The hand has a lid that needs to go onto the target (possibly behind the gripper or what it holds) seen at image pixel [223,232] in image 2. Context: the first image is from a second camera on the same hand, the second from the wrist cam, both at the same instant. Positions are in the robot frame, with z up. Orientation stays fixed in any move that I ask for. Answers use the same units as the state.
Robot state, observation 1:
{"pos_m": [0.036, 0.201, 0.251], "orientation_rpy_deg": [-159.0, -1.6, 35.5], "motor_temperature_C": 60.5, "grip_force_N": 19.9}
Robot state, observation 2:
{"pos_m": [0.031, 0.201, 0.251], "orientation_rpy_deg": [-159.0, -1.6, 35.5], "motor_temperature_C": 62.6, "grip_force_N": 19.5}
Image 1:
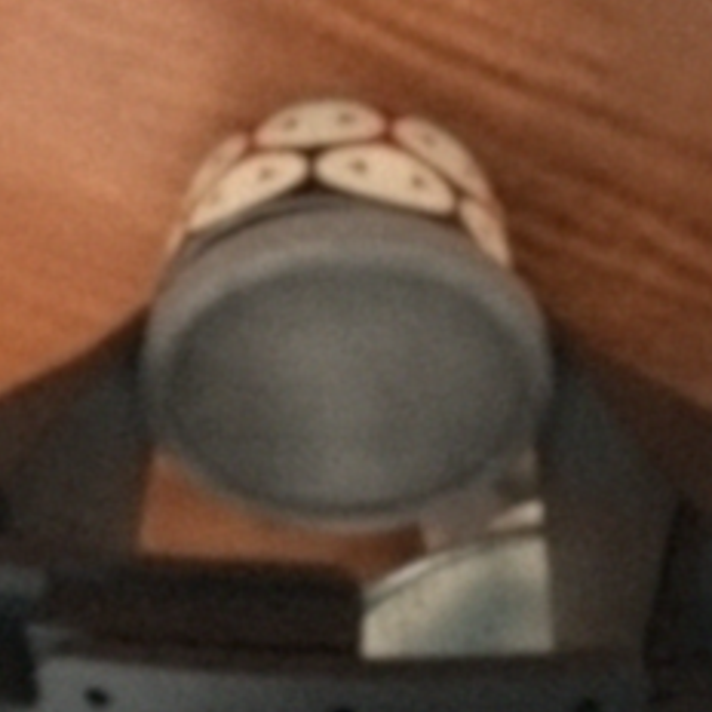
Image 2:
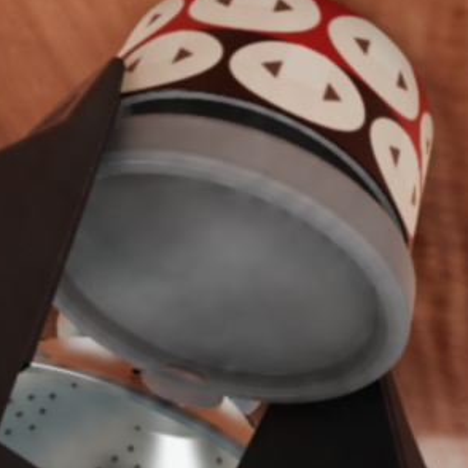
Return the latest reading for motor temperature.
62.6 C
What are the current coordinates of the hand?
[0.031, 0.201, 0.251]
